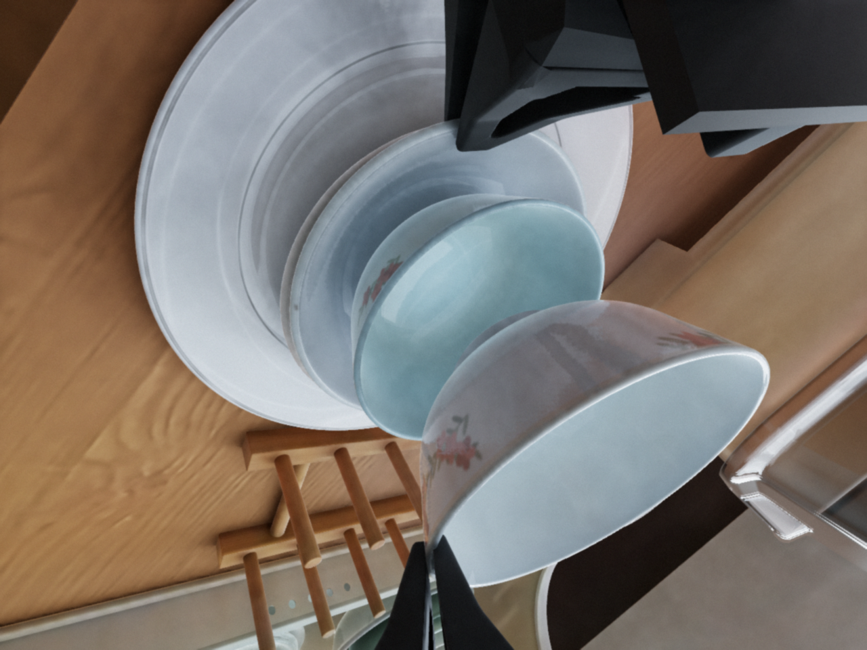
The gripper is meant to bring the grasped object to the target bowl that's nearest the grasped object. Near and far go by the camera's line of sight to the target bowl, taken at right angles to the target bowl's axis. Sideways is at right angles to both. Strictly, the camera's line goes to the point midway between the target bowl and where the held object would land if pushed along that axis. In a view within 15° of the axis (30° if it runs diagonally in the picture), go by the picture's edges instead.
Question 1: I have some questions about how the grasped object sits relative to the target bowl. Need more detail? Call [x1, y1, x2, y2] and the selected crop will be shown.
[230, 80, 720, 570]
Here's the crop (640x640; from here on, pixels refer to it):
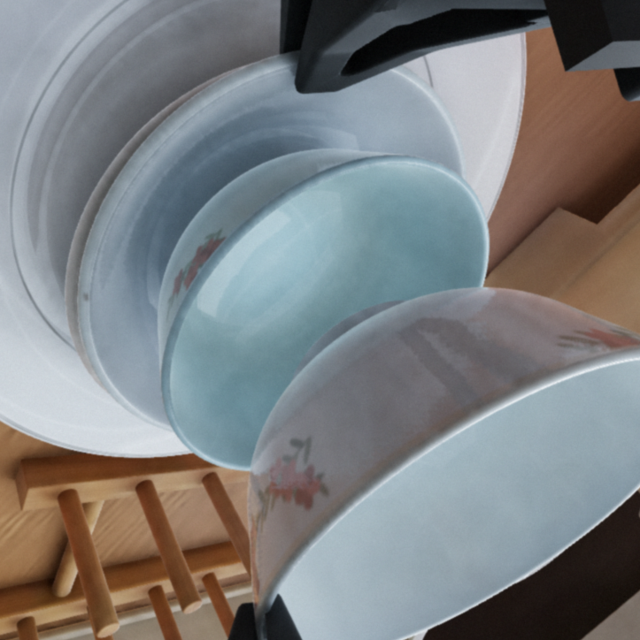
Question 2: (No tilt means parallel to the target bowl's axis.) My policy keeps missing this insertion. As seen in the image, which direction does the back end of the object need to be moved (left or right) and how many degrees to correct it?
Right, 5.3 degrees
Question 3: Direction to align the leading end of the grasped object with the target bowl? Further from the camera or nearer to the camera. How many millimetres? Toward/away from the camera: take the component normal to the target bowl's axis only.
5 mm nearer
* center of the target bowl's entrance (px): [340, 335]
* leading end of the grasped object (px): [366, 366]
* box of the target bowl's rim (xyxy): [172, 165, 484, 460]
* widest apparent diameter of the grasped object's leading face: 172 px
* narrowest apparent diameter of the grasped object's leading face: 97 px
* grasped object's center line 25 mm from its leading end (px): [411, 429]
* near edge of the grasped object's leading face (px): [330, 325]
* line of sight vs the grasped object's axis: 56.5 deg
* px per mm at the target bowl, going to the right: 3.2
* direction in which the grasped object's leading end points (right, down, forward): [-0.37, -0.63, 0.68]
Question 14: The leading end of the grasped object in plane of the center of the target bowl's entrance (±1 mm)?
no
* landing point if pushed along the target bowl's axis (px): [345, 342]
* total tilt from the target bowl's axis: 5.4 deg
